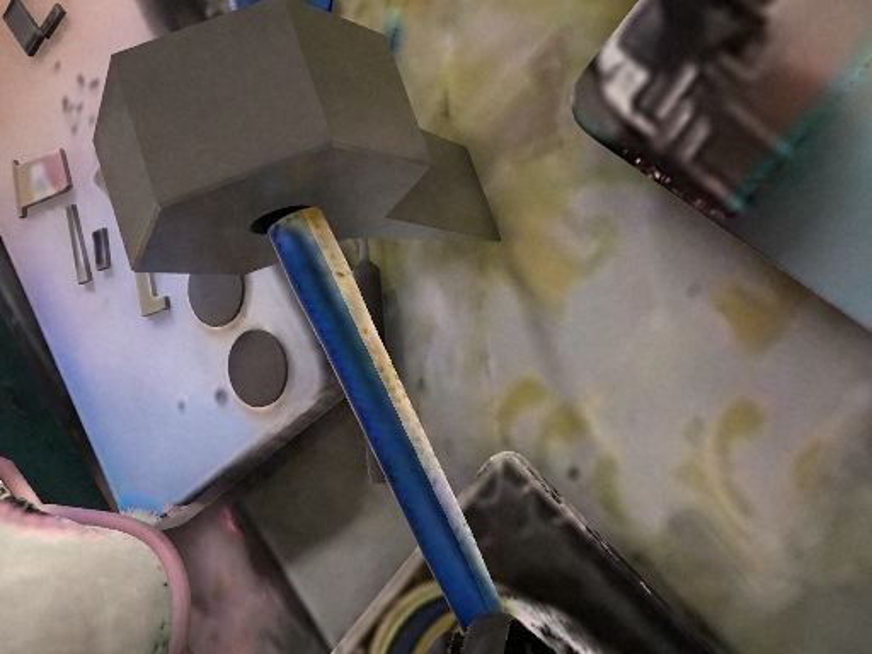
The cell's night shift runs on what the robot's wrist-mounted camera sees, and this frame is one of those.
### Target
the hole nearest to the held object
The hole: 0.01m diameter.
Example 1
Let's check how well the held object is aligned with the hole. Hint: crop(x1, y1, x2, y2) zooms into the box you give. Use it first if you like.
crop(150, 80, 440, 370)
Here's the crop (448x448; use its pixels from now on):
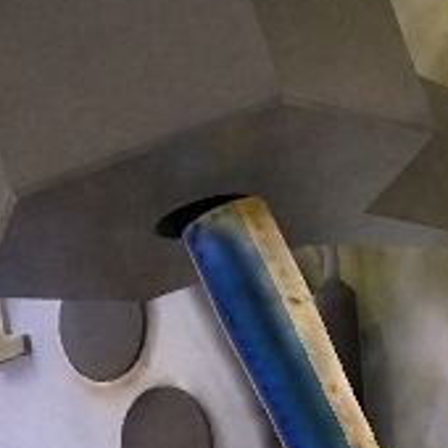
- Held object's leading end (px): (222,218)
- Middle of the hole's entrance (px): (205,216)
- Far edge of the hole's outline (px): (210,232)
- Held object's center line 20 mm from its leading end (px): (317,417)
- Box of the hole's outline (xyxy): [154, 193, 255, 238]
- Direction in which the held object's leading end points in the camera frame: [-0.43, -0.89, 0.10]
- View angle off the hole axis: 71°
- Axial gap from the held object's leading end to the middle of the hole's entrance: 3 mm
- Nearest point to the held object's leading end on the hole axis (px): (215,246)
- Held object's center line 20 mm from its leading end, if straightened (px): (291,425)
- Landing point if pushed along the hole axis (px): (212,187)
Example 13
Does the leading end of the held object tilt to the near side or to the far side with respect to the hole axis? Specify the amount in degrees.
Near side, 3°
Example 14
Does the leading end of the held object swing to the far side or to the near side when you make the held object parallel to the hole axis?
Far side
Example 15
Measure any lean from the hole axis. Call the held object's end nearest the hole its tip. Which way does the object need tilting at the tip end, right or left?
Right
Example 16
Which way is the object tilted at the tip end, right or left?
Left
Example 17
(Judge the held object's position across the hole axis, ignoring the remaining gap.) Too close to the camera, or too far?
Too close.
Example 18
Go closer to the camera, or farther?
Farther.
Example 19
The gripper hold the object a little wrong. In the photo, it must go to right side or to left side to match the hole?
Left side
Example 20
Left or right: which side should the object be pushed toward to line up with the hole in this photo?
left
